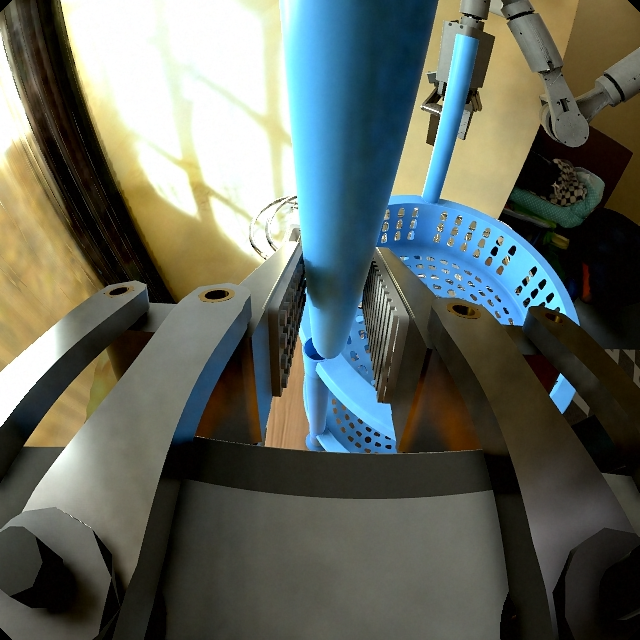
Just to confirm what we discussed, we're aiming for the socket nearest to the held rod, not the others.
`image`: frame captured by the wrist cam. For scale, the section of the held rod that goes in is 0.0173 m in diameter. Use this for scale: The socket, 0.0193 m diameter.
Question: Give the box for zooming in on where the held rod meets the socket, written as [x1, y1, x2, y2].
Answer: [280, 270, 420, 410]
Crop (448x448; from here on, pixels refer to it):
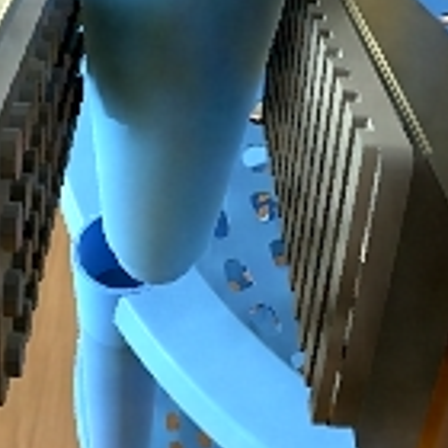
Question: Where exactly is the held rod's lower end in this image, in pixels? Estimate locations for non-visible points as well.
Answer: (156, 245)
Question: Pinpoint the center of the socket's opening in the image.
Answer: (122, 249)
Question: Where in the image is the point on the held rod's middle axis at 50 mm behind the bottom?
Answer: (164, 166)
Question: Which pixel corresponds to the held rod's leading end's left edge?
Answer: (115, 243)
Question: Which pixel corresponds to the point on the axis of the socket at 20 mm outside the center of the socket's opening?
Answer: (122, 202)
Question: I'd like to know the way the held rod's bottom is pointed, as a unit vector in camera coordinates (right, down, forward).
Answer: [0.00, 0.33, 0.94]
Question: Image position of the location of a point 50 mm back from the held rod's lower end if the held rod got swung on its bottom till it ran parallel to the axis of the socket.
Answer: (167, 95)
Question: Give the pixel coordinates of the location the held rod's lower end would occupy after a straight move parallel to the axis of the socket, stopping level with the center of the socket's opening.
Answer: (154, 276)
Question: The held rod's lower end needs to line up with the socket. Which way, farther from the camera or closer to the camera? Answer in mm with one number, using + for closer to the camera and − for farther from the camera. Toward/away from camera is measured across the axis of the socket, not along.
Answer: -7
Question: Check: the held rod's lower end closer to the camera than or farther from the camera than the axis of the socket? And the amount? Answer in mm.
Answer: Closer, 7 mm
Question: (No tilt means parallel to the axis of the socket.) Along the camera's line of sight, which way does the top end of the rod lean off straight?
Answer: Toward the camera
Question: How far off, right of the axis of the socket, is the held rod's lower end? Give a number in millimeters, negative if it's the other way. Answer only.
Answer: 7
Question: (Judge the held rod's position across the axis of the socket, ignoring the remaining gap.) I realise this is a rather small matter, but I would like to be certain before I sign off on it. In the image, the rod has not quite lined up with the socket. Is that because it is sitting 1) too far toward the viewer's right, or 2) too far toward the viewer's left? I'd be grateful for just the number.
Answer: 1
